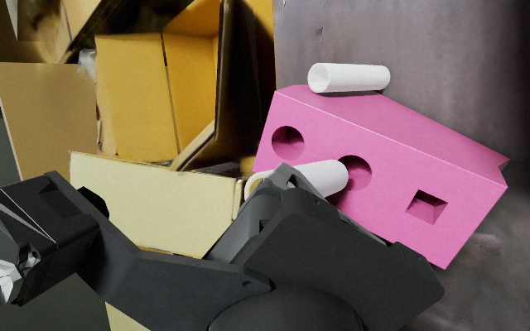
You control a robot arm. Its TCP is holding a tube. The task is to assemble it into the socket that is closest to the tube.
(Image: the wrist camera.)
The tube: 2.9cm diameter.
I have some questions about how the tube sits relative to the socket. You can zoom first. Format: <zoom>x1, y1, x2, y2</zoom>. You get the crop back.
<zoom>270, 130, 400, 260</zoom>
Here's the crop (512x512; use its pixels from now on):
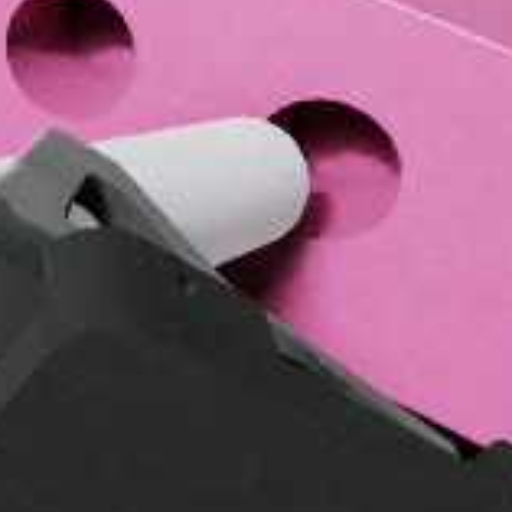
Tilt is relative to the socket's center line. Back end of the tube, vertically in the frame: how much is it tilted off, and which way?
13°, up
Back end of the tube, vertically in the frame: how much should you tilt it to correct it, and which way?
13°, down
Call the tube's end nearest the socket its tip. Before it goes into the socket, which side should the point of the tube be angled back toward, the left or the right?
It should be angled back toward the left.
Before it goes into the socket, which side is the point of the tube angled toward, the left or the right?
It's angled toward the right.
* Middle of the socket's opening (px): (323, 170)
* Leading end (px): (244, 181)
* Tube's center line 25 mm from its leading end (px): (200, 194)
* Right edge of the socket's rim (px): (401, 184)
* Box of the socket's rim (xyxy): [249, 98, 401, 240]
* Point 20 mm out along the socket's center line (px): (302, 203)
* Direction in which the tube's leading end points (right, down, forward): [0.54, -0.08, 0.84]
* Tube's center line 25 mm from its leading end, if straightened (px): (211, 224)
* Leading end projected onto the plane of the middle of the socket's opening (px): (258, 164)
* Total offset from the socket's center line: 14.8 mm
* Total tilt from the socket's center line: 15°
